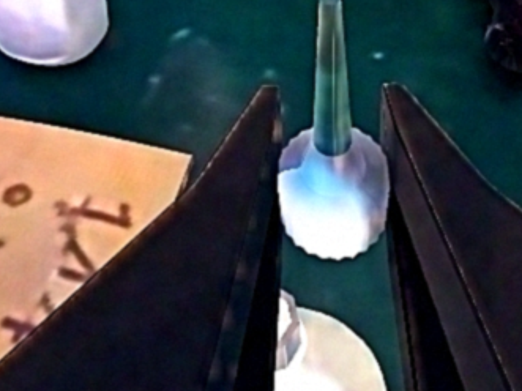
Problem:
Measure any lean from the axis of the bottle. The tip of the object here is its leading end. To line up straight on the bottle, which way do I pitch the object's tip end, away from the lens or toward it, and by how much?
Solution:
Toward the lens, 8°
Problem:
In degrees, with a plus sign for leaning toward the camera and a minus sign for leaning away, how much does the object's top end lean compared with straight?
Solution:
+8°
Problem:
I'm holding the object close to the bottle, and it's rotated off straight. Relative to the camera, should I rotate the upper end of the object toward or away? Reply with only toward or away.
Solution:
away
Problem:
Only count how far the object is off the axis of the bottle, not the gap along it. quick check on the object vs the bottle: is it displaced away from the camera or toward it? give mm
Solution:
toward the camera, 1.9 mm
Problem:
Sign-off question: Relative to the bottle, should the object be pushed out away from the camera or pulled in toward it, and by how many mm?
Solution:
Out away from the camera, 1.9 mm
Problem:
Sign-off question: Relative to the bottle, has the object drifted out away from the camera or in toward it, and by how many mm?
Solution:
In toward the camera, 1.9 mm
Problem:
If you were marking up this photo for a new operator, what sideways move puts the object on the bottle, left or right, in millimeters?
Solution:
Left, 12.6 mm
